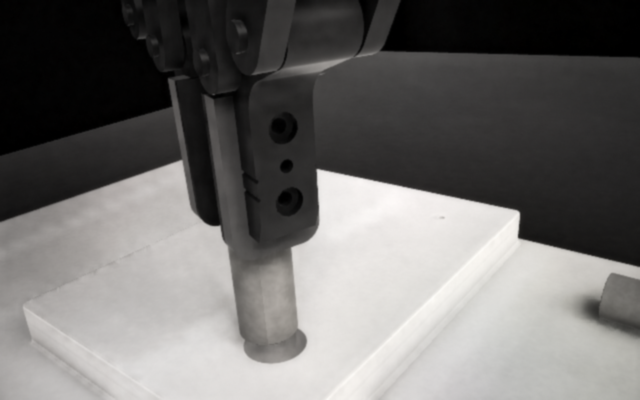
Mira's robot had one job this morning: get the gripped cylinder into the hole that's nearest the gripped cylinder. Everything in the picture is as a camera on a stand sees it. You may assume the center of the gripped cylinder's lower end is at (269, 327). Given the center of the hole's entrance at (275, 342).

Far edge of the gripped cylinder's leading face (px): (267, 311)
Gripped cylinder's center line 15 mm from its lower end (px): (263, 280)
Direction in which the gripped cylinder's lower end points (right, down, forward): [0.06, 0.92, 0.39]
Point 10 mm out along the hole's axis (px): (272, 310)
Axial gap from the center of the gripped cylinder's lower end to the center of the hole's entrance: 2.4 mm
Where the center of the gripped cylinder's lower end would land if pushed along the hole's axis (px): (269, 335)
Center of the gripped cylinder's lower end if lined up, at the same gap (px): (274, 335)
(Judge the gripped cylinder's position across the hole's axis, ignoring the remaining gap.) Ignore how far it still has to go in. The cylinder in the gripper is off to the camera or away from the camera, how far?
Away from the camera, 3.6 mm.
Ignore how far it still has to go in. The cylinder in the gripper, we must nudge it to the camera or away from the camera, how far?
To the camera, 3.6 mm.
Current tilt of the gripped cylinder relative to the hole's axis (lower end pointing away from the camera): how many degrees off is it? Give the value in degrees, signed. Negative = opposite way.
+1
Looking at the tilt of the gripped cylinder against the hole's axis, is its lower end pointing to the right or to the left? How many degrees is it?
0°
